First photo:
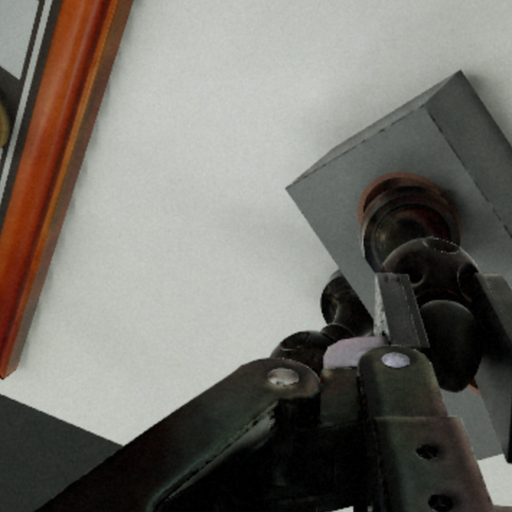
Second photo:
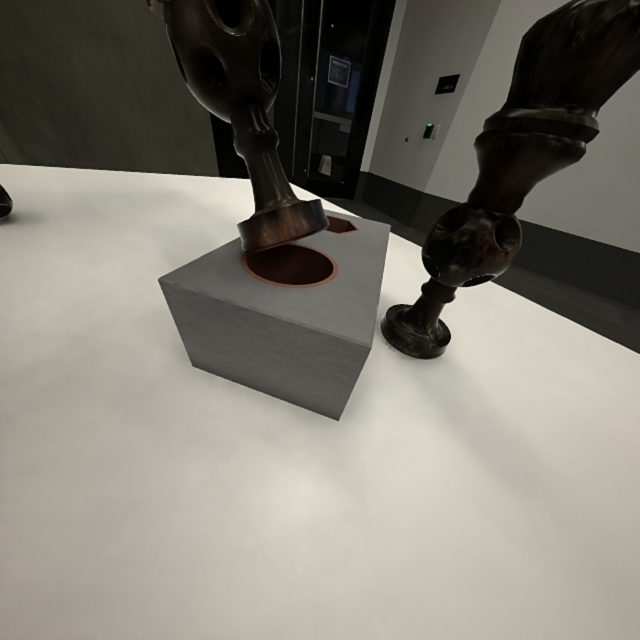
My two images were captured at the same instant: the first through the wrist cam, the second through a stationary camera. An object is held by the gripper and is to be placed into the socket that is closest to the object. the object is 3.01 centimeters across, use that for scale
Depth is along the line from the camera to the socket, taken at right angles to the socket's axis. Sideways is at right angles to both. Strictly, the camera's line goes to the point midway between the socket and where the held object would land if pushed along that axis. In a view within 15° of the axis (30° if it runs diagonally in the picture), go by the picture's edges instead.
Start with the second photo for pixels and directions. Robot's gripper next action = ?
Swing the object's rear end 22° right and 18° to the near side, pivoting on its leading end. Shift the object 1.6 mm right and 1.7 mm to the near side. Then slide it straight in.
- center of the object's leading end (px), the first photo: (408, 232)
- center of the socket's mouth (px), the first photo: (408, 223)
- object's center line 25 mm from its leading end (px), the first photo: (419, 261)
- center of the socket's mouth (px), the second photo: (291, 261)
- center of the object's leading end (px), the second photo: (287, 240)
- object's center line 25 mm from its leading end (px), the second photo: (259, 153)
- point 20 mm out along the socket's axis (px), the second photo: (295, 199)
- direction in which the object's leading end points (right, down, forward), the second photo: [0.27, 0.87, 0.42]
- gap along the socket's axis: 6.9 mm
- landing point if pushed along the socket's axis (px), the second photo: (287, 259)
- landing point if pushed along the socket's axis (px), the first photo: (415, 222)
